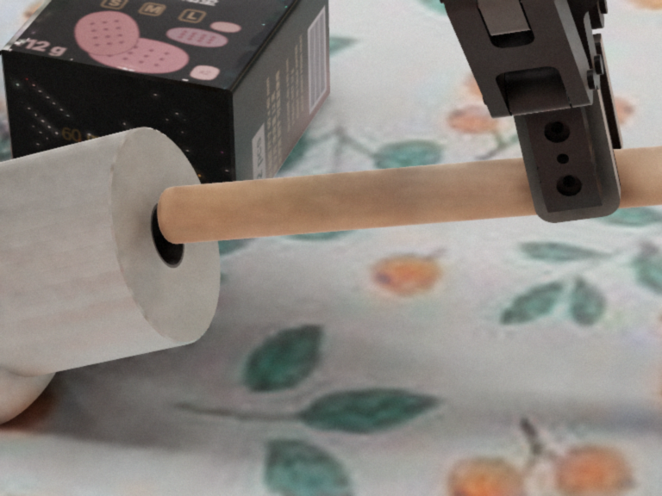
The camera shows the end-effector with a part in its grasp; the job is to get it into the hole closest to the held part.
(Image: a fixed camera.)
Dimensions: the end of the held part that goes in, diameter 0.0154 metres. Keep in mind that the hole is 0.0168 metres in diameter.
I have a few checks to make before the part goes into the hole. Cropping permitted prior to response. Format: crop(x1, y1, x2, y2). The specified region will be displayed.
crop(0, 30, 320, 350)
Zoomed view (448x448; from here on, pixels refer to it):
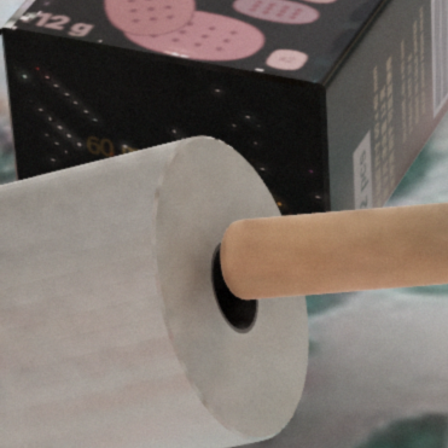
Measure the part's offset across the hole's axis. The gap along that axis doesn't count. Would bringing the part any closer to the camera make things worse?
Yes
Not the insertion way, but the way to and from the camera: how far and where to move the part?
9.2 mm farther from the camera
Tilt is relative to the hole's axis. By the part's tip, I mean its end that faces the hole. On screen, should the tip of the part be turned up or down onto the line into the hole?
down
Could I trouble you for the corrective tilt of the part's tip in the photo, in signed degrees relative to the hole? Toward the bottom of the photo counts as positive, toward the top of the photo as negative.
+8°
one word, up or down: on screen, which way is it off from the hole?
up
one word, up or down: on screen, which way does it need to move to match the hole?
down
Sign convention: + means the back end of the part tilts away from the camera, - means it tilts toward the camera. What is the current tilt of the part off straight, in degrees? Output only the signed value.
+12
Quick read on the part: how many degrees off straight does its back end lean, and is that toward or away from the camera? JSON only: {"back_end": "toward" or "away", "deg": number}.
{"back_end": "away", "deg": 12}
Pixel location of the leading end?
(222, 261)
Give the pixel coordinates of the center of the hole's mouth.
(234, 287)
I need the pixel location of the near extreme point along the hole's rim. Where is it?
(215, 291)
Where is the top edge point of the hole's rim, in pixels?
(224, 244)
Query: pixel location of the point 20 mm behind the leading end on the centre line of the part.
(324, 253)
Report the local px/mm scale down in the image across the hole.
5.1
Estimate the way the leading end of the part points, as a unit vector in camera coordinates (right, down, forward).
[-0.98, 0.08, 0.19]
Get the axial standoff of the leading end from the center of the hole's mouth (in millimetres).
3.4
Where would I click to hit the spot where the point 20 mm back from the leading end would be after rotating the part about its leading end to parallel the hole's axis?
(314, 240)
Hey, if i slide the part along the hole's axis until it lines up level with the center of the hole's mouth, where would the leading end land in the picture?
(207, 265)
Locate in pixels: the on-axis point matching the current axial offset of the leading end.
(250, 283)
